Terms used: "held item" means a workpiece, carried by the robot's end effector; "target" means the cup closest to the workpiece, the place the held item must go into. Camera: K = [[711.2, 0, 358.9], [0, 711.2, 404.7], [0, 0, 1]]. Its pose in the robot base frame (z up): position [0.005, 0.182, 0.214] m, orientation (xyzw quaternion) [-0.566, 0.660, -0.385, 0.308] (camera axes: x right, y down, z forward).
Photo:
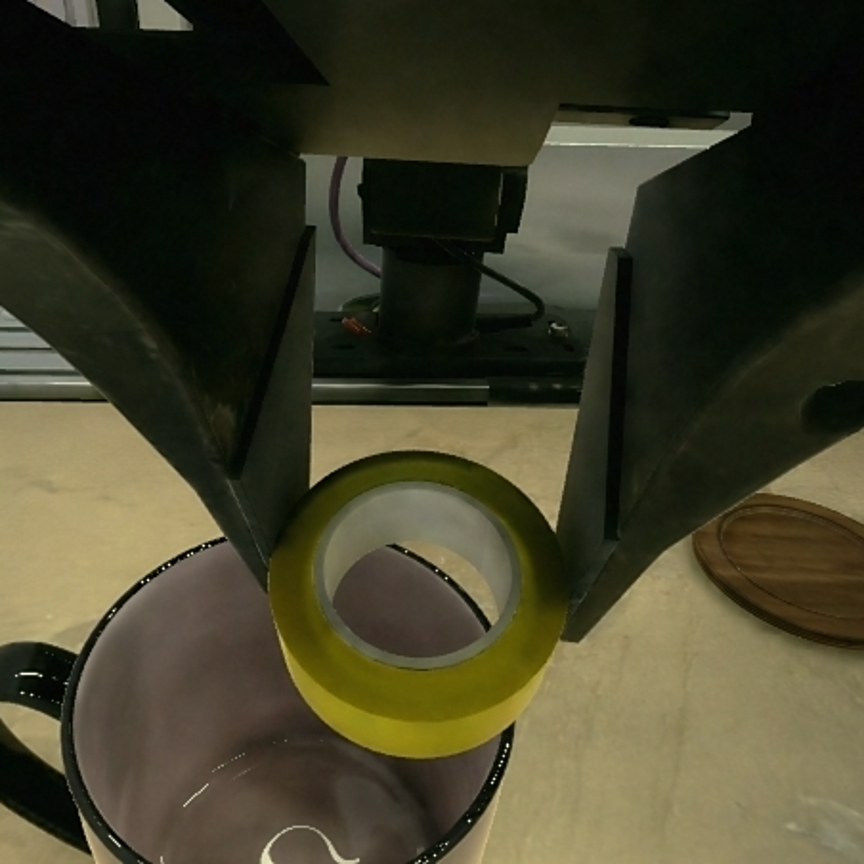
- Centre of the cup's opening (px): [293, 671]
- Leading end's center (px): [413, 615]
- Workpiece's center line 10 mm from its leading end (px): [415, 588]
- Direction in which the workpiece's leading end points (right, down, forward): [0.03, 0.66, 0.75]
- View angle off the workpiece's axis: 25°
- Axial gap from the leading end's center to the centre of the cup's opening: 26 mm
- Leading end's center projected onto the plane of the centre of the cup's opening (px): [404, 710]
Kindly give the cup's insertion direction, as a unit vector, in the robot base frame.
[0.00, 0.00, -1.00]
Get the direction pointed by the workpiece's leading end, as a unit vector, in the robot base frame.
[0.29, -0.11, -0.95]
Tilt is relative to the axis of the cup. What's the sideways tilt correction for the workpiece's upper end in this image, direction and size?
Right, 3°
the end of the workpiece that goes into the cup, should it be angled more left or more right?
left
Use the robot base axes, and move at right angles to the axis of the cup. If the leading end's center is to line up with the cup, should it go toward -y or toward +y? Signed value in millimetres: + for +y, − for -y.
+21
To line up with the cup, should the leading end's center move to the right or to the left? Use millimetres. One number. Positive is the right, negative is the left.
-22
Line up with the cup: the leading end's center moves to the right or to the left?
Left
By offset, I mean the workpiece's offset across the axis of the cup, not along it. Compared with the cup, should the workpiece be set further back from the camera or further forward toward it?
Further back
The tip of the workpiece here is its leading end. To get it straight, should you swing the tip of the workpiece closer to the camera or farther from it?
closer
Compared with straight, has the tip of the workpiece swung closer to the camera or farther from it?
farther
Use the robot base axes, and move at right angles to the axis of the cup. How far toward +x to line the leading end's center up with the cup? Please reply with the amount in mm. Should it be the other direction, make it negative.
+12
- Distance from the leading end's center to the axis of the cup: 24 mm
